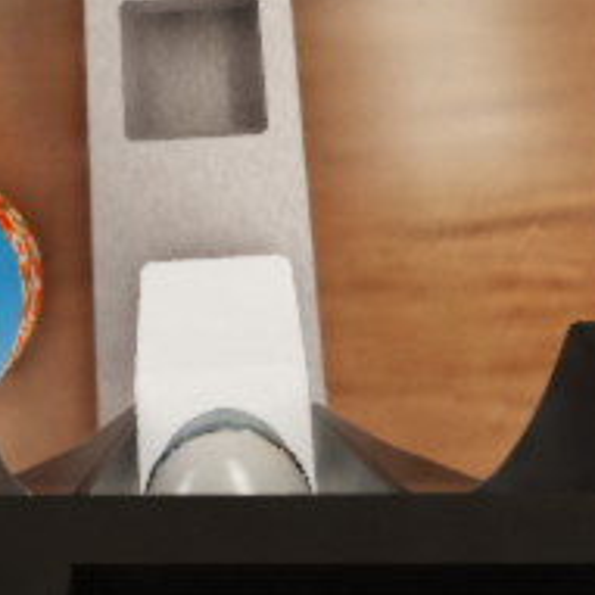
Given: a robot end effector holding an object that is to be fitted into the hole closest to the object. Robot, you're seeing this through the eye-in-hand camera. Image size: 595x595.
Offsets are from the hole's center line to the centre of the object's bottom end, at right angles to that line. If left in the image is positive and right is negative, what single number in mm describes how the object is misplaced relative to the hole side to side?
-2.0 mm

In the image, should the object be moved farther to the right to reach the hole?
No

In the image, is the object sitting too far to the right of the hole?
Yes

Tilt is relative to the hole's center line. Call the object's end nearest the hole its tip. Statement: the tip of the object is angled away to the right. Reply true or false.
false

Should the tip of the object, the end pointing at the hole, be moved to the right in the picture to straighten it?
Yes

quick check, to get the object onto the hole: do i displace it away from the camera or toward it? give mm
away from the camera, 9.4 mm

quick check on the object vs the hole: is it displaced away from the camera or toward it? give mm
toward the camera, 9.4 mm

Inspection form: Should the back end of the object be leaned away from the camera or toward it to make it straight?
The back end should be leaned 4° toward the camera.

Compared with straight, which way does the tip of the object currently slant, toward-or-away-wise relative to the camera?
Toward the camera

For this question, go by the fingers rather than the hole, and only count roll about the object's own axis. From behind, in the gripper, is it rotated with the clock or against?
against
